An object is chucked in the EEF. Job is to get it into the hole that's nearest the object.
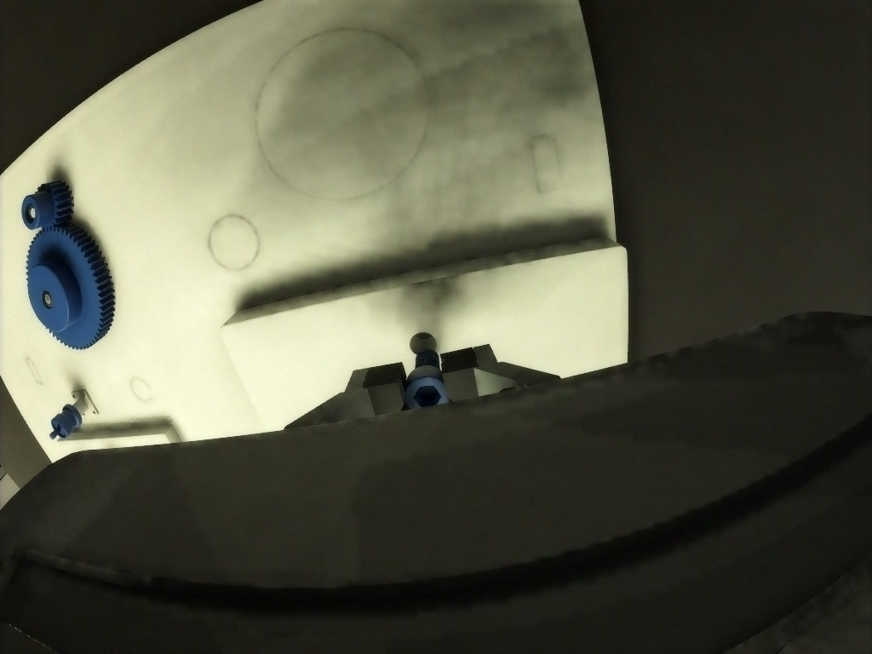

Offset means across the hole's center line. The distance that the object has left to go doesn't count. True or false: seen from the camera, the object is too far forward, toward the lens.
False
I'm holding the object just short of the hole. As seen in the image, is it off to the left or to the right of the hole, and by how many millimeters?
To the right, 1.6 mm
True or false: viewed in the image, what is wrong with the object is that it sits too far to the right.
True
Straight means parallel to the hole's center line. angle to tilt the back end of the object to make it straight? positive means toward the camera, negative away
-7°
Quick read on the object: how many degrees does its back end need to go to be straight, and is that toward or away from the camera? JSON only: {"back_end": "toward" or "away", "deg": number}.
{"back_end": "away", "deg": 7}
